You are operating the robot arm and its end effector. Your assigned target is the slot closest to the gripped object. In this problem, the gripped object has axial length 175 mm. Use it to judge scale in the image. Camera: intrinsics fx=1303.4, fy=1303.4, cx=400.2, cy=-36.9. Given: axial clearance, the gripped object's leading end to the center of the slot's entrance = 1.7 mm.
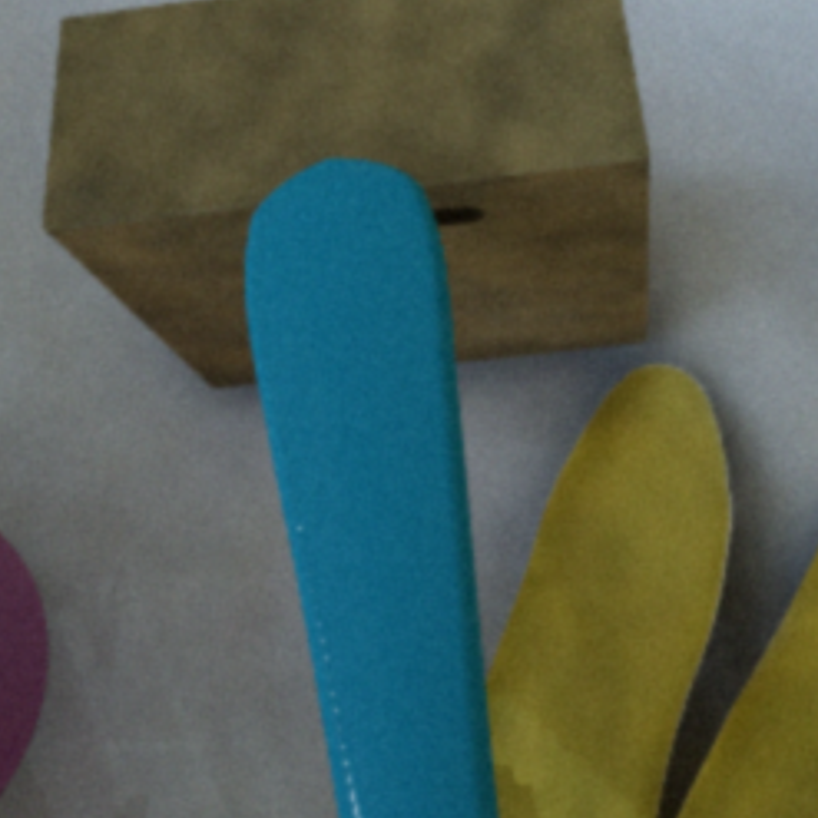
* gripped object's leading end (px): [330, 169]
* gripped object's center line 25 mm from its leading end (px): [355, 349]
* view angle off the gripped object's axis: 52°
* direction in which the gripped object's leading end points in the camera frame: [-0.15, -0.68, 0.72]
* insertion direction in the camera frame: [-0.06, -0.84, 0.54]
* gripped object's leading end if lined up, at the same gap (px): [397, 233]
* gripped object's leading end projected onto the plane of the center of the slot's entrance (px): [329, 156]

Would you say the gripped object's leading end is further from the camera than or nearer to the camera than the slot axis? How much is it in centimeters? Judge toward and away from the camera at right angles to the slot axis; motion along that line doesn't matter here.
2.3 cm nearer

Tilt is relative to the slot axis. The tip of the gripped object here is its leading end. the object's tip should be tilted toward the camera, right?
yes

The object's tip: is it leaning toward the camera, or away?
away

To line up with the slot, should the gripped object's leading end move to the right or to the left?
right

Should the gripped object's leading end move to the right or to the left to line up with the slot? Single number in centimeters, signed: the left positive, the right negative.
-0.8

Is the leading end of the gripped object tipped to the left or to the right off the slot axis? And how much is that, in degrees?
5° left

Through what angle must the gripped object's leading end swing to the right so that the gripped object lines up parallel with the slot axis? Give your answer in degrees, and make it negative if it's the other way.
5
